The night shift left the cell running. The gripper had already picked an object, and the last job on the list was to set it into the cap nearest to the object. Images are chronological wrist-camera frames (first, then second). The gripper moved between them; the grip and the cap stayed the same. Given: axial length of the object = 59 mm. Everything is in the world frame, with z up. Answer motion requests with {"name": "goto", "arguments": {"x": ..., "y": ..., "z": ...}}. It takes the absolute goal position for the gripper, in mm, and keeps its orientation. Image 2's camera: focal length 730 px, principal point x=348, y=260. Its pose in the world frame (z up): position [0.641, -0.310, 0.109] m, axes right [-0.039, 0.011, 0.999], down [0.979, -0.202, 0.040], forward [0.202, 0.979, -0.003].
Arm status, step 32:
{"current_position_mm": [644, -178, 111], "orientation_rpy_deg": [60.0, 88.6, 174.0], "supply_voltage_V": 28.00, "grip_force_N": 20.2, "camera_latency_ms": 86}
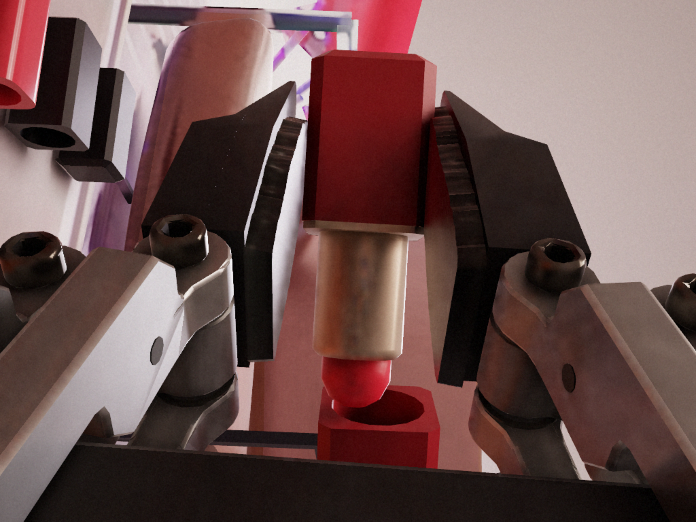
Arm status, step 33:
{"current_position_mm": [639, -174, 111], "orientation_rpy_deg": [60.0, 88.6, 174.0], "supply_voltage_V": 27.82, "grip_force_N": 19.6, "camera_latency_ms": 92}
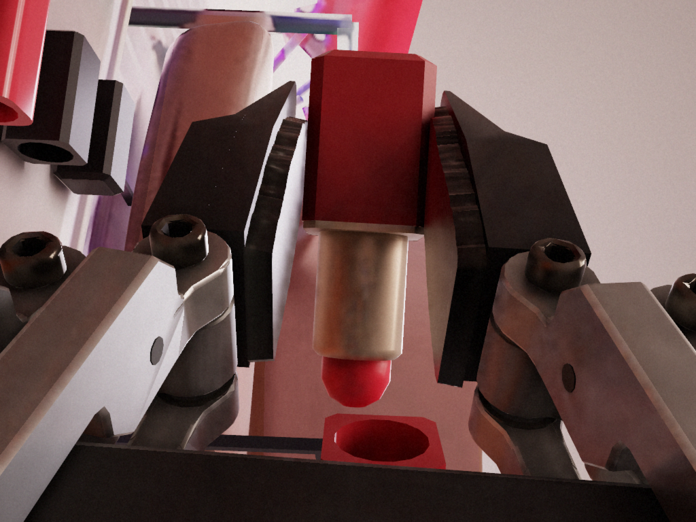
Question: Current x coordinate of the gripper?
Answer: 639

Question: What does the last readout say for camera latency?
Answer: 92 ms

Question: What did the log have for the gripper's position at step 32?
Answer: [644, -178, 111]

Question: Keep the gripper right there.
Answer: {"name": "goto", "arguments": {"x": 639, "y": -174, "z": 111}}
